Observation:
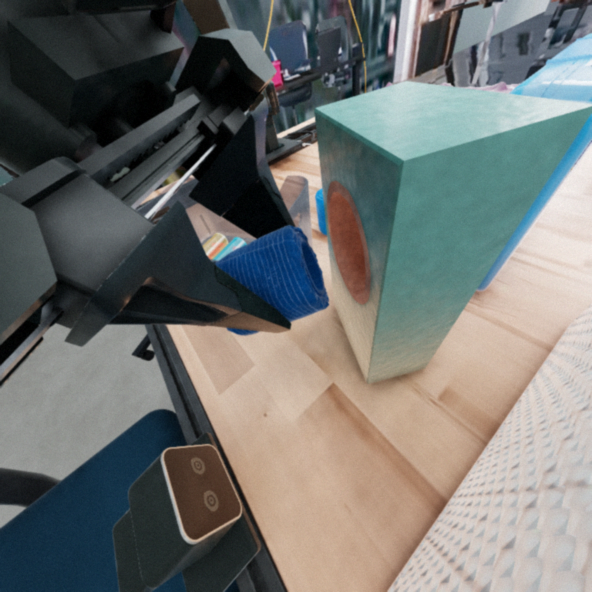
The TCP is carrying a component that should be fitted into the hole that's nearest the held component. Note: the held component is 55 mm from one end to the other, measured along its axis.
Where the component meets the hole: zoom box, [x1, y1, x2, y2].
[240, 150, 440, 350]
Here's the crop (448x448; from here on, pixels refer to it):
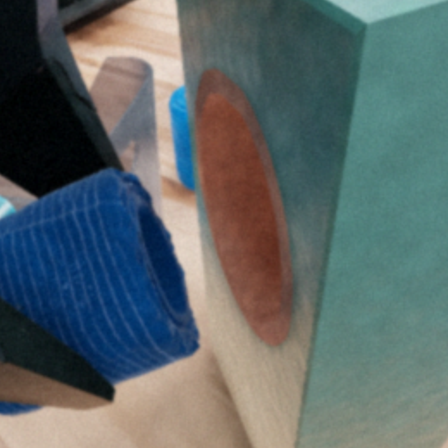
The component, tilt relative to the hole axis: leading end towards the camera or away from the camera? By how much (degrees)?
Towards, 16°
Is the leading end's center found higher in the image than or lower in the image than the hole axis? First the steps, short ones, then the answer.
Leading end at (166, 256), hole at (235, 214)
Gap along the axis ≈ 18.5 mm
Pushed straight in, it lands at (240, 235)
Its miss has a component of 21.7 px down in the image
Scale that way ≈ 4.25 px/mm
Offset = 21.7 / 4.25 = 5.1 mm
Answer: Lower
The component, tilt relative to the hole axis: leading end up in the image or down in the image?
Up
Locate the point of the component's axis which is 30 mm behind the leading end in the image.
(59, 299)
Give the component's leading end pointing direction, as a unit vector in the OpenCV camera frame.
[0.89, -0.32, -0.31]
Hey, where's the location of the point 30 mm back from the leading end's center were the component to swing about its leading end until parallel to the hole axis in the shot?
(45, 291)
